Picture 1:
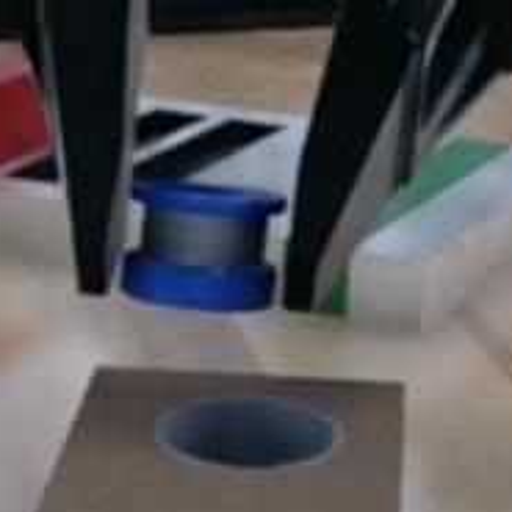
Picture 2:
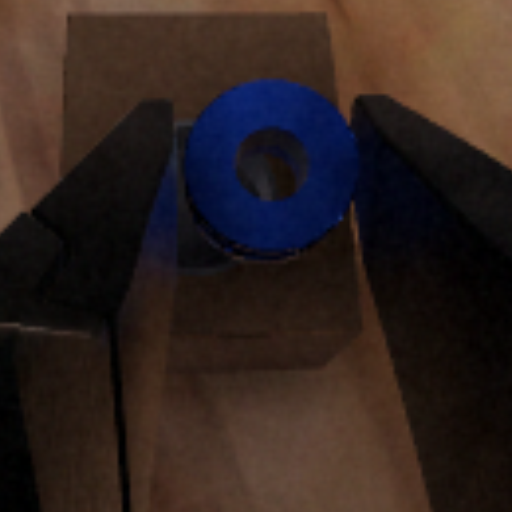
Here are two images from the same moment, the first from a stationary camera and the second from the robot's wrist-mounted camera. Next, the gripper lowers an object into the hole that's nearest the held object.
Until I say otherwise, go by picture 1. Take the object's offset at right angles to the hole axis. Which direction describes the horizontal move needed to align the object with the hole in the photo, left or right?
Right
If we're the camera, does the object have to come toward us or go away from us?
toward us
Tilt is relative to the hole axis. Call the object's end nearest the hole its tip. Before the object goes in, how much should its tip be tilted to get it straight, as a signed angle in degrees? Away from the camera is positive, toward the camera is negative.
+10.2°
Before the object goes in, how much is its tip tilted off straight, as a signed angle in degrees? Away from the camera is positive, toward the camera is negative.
-10.2°
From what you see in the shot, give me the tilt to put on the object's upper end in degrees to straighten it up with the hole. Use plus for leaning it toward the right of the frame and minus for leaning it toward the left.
-4.8°
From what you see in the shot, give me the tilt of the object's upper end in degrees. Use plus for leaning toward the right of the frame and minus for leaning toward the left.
4.8°
